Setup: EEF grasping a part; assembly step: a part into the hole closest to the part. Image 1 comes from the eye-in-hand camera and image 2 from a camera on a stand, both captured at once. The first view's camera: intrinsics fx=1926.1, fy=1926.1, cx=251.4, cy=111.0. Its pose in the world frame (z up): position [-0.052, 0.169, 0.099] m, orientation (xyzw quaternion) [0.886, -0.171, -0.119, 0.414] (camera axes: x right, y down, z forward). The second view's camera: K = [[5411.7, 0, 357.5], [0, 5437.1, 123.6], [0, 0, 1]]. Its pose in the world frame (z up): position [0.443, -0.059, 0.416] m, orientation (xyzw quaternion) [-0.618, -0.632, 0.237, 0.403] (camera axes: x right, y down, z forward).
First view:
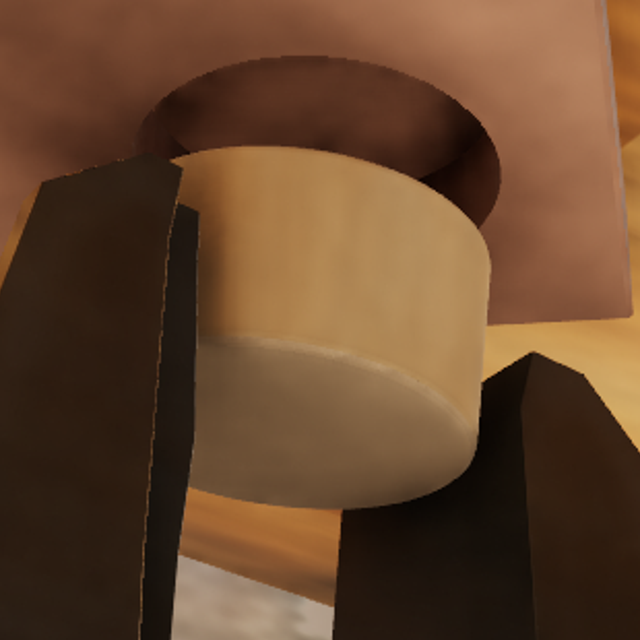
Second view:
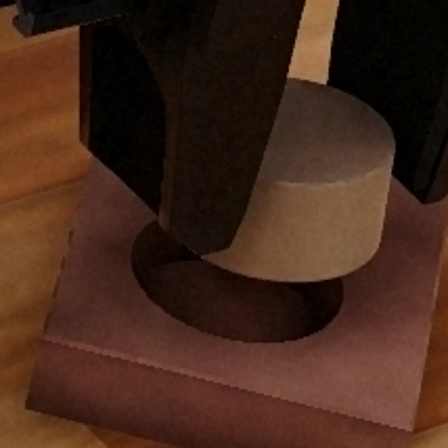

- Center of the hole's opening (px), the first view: (314, 176)
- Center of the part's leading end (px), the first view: (299, 244)
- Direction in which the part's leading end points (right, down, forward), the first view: [0.13, -0.83, 0.54]
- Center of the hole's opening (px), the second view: (237, 274)
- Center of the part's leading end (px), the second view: (273, 227)
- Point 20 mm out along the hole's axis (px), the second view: (270, 148)
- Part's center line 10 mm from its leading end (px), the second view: (284, 159)
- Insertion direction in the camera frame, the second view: [-0.22, 0.80, 0.56]
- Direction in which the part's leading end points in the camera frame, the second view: [-0.14, 0.86, 0.49]
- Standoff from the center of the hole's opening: 8.3 mm
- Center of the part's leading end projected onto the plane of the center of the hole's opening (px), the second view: (260, 279)
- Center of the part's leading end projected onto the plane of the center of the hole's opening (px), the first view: (305, 152)
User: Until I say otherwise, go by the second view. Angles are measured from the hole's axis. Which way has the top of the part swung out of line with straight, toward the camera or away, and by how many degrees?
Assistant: Away from the camera, 5°
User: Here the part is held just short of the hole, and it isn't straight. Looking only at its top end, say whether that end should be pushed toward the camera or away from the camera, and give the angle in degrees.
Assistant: Toward the camera, 5°
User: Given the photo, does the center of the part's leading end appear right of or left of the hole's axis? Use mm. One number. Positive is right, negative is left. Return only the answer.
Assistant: 3.0
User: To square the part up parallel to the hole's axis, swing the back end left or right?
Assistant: Right
